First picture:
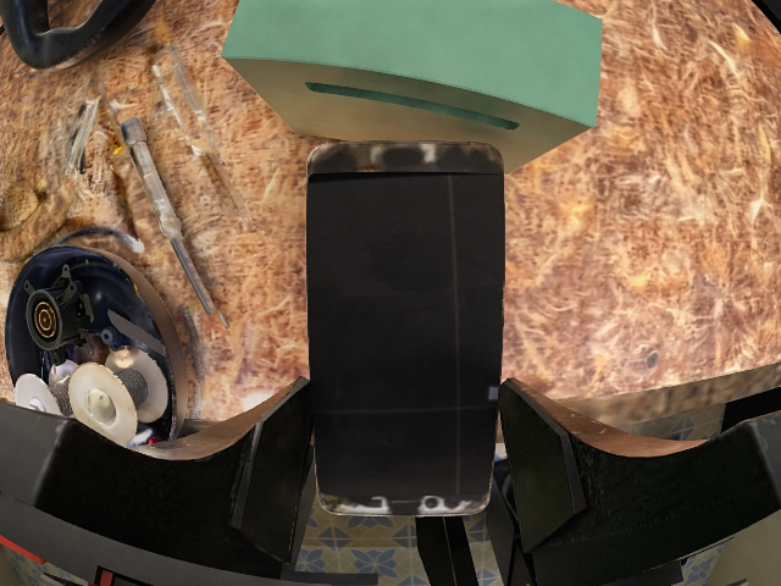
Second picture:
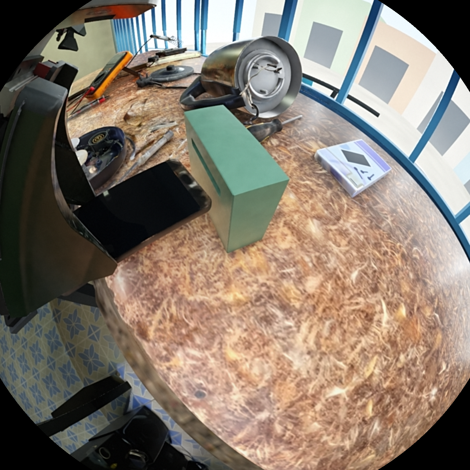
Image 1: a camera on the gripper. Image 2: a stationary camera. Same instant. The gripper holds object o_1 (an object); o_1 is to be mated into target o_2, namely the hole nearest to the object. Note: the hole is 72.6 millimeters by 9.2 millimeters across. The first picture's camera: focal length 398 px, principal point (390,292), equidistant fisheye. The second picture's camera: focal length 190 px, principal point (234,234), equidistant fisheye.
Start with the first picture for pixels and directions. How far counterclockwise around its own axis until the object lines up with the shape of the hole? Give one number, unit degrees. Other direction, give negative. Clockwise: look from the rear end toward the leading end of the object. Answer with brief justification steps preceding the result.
Across its leading end, its midline runs from (318,144) to (492,144)
Matched to the hole, that would run from (317,144) to (491,145)
So it's rolled about 1° counterclockwise
=> -1
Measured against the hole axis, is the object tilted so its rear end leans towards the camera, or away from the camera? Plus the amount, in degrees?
Towards, 3 deg
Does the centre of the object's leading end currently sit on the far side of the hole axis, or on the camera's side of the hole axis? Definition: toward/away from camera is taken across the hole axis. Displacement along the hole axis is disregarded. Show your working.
The first picture: leading end at (405,142), hole at (412,102)
The second picture: leading end at (193,179), hole at (203,163)
Let g be the gap along the axis, d the offset away from the first picture's camera, and s the offset to the right in the first picture
s ≈ 0.4 mm
In the first picture it looks 15.0 mm out along the axis: 0.94 g + 0.34 d = 15.0
In the second picture it looks 11.0 mm across the axis (down is positive): 0.71 d + 0.7 s = 11.0
Solving: g = 10.5 mm, d = 15.1 mm
=> Far side
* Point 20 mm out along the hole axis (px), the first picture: (400,158)
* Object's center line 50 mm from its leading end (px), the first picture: (405,279)
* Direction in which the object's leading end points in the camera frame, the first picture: [0.00, -1.00, -0.09]
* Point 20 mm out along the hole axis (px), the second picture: (180,170)
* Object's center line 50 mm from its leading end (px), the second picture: (141,204)
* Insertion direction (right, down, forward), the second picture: [0.90, -0.35, 0.25]
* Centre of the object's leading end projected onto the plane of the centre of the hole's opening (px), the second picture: (204,175)
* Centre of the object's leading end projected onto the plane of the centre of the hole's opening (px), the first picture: (410,116)
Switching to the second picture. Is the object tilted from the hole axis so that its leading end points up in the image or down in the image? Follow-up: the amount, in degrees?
Up, 6 deg
